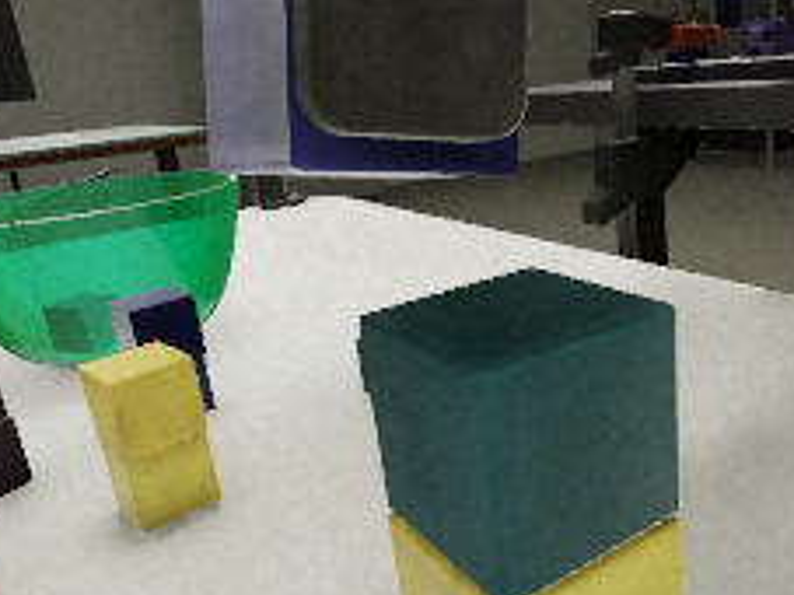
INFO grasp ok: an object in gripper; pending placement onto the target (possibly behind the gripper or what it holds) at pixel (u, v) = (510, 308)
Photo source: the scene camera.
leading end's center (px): (359, 174)
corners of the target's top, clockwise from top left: (353, 313), (532, 263), (681, 302), (477, 376)
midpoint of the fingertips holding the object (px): (354, 143)
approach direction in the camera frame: [0.09, 0.95, 0.31]
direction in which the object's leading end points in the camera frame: [-0.01, 0.99, 0.15]
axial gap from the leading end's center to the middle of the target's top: 15.1 mm
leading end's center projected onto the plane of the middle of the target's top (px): (379, 303)

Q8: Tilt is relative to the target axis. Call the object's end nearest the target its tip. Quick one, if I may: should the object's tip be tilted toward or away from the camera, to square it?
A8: Away

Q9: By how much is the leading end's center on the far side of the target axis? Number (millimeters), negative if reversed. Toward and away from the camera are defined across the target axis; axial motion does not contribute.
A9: 7.6

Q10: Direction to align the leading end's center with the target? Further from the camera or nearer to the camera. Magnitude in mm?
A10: nearer, 7.6 mm

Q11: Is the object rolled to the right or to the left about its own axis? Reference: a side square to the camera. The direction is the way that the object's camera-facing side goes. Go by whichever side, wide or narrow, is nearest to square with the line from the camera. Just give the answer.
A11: right
